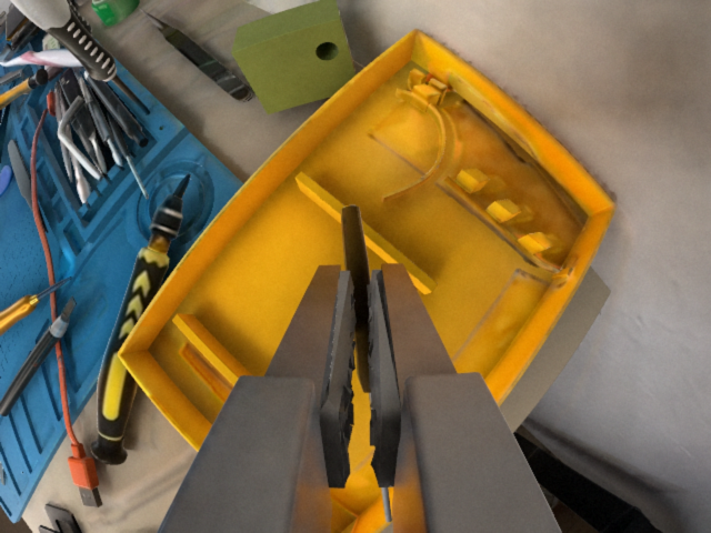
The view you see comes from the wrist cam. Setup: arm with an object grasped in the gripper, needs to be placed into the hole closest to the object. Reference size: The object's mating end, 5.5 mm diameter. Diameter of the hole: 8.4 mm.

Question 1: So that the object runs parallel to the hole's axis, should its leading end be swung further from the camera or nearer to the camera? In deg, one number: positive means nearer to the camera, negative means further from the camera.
-11
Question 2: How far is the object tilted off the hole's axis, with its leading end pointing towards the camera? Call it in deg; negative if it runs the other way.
11
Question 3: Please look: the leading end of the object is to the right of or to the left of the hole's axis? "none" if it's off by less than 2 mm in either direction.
none
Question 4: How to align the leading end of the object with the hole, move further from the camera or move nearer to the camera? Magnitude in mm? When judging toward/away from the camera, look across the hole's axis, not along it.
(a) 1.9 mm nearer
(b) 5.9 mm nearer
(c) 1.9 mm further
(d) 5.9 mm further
c
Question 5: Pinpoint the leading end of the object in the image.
(349, 207)
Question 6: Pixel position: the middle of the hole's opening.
(327, 51)
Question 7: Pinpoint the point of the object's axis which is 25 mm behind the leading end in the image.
(363, 314)
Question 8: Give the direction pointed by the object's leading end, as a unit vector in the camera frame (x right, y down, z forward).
[-0.12, -0.98, 0.17]
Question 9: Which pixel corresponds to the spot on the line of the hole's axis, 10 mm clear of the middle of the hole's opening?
(329, 65)
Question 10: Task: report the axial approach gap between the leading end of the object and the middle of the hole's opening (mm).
70.6 mm
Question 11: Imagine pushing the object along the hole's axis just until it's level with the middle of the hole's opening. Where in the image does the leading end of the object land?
(327, 47)
